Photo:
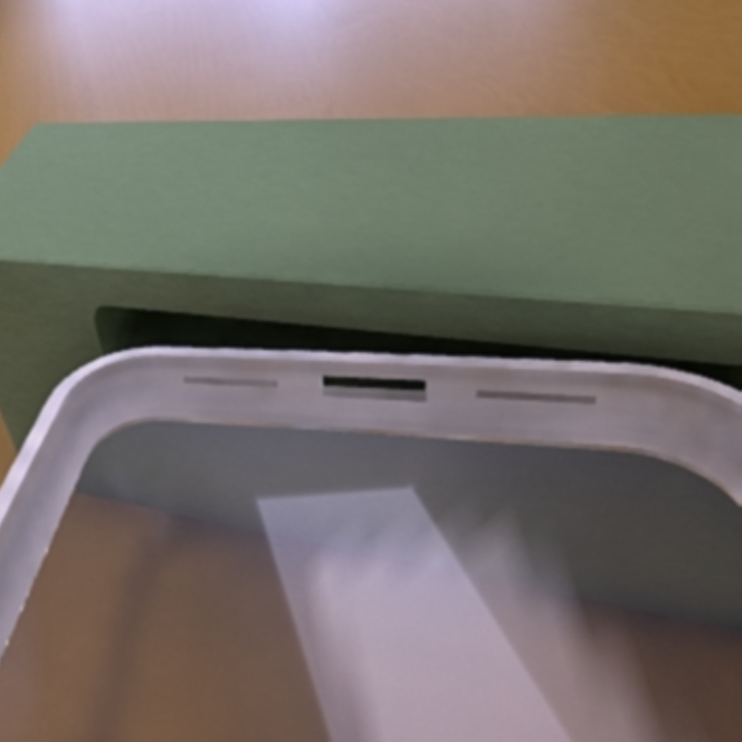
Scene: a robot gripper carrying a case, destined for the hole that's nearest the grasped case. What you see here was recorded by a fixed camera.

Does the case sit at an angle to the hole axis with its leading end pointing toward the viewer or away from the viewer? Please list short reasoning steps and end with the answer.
If it were straight, the case would be seen about 47° from end-on
It's seen about 37° from end-on
Its back end leans 47 - 37 = 10° toward the viewer, so its leading end points away from the viewer
=> Away
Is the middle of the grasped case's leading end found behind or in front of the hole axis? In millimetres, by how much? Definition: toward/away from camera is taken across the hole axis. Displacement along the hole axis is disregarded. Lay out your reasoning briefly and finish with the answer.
Leading end at (371, 377), hole at (380, 370)
Gap along the axis ≈ 6.0 mm
Pushed straight in, it lands at (377, 342)
Its miss has a component of 26.9 px toward the viewer
Scale that way ≈ 5.51 px/mm
Offset = 26.9 / 5.51 = 4.9 mm
=> 4.9 mm in front
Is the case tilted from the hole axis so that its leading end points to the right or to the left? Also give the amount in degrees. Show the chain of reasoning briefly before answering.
Leading end at (371, 377)
30 mm back along its center line: (373, 582)
If it were straight, that would be at (335, 609)
The difference has a component of 33.0 px to the right
At about 11.88 px/mm, that's 33.0 / 11.88 = 2.8 mm
Its back end leans asin(2.8 / 30) = 5° that way, so its leading end points to the left
=> 5 degrees left
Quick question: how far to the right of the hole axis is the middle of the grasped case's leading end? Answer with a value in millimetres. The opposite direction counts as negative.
-0.9
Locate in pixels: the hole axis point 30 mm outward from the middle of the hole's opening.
(349, 582)
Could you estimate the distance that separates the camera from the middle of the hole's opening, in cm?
11.2 cm
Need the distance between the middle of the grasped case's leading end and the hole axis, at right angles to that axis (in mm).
5.0
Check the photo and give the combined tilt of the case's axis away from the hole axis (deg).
12
